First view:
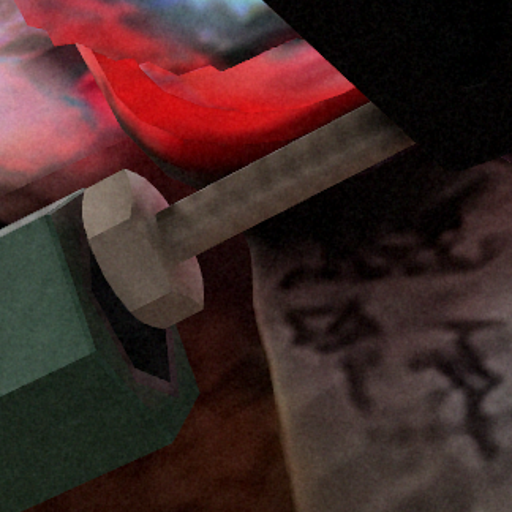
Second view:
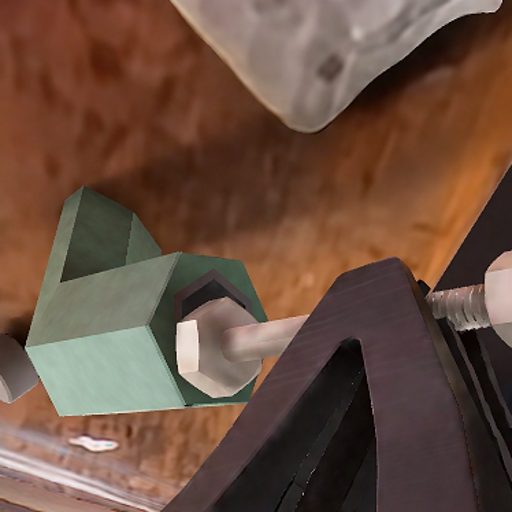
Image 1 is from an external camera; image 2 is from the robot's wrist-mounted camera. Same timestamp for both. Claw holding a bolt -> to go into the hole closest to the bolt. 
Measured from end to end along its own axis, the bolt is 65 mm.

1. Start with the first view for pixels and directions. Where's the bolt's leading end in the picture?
x=118, y=263
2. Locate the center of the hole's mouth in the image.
x=130, y=310
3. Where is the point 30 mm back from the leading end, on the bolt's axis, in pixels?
x=368, y=135
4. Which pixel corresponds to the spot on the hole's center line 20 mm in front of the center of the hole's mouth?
x=293, y=232
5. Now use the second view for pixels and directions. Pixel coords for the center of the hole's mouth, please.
x=215, y=328
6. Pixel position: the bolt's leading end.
x=208, y=349
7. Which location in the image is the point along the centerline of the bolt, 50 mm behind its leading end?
x=447, y=311
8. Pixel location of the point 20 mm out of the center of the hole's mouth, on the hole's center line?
x=297, y=315
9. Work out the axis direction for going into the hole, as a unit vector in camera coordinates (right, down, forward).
[-0.75, 0.18, 0.63]
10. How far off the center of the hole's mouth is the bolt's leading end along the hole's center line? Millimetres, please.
1.9 mm
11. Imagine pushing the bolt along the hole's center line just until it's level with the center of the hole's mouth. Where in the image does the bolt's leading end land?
x=201, y=350
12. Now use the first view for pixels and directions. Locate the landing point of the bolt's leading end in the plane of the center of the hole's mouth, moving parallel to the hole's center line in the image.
x=103, y=270
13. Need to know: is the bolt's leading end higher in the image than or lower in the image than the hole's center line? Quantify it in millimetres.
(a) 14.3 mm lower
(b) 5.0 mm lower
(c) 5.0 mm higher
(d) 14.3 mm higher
c
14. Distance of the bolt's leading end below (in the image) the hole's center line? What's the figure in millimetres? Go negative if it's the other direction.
-5.0
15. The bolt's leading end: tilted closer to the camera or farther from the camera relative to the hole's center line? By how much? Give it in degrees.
closer, 1°
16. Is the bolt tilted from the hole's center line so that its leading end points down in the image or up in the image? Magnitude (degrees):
down, 1°
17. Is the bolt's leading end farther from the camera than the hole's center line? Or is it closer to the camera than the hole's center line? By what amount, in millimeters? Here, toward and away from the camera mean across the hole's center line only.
closer, 2.2 mm
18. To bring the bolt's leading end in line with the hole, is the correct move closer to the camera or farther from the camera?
farther
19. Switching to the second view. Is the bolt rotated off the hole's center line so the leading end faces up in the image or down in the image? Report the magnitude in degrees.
down, 1°
